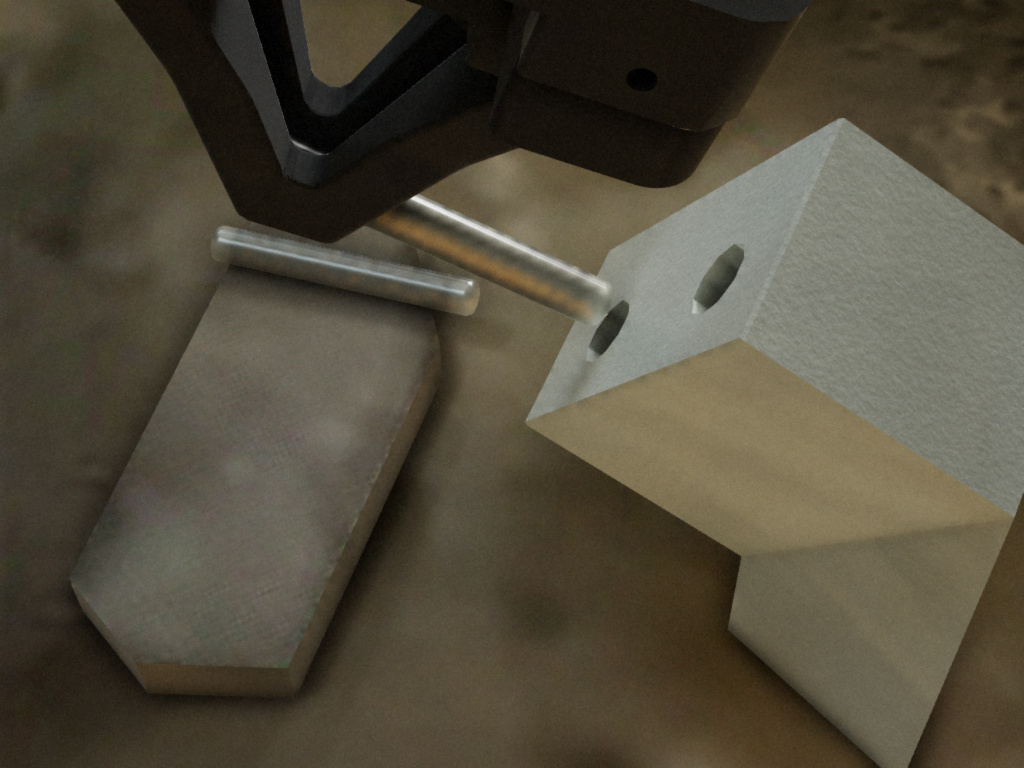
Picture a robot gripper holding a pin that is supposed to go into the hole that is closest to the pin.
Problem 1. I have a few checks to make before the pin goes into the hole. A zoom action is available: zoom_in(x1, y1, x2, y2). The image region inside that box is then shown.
zoom_in(420, 130, 700, 410)
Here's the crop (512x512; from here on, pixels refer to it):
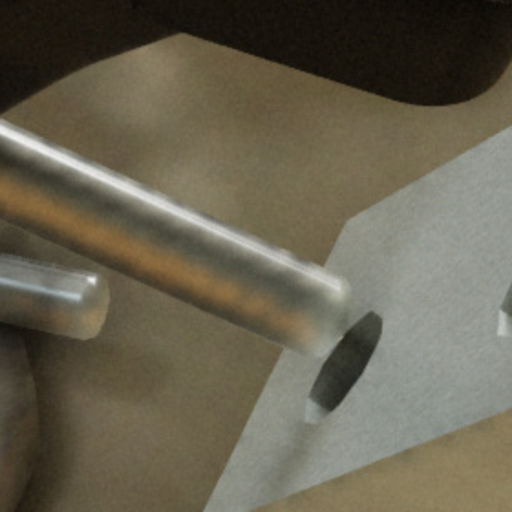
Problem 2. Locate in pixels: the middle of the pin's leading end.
x=336, y=322
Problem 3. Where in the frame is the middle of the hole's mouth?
x=343, y=367
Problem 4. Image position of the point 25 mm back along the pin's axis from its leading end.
x=64, y=199
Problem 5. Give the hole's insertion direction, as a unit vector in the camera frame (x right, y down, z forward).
[0.83, 0.51, 0.24]
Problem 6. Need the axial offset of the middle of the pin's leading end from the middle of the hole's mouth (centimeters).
0.2 cm
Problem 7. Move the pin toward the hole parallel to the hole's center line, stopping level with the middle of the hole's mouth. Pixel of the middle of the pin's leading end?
x=355, y=335
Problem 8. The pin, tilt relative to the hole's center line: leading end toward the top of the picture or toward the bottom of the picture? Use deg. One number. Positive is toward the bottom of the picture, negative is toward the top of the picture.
-7.7
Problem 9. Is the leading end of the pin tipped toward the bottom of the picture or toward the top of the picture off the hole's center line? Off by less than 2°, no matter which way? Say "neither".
Up
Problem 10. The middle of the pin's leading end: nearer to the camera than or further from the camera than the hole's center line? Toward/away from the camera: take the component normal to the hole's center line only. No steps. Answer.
Further
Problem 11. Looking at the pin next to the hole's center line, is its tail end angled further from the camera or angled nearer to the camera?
Nearer
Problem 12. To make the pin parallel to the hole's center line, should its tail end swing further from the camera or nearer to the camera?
Further
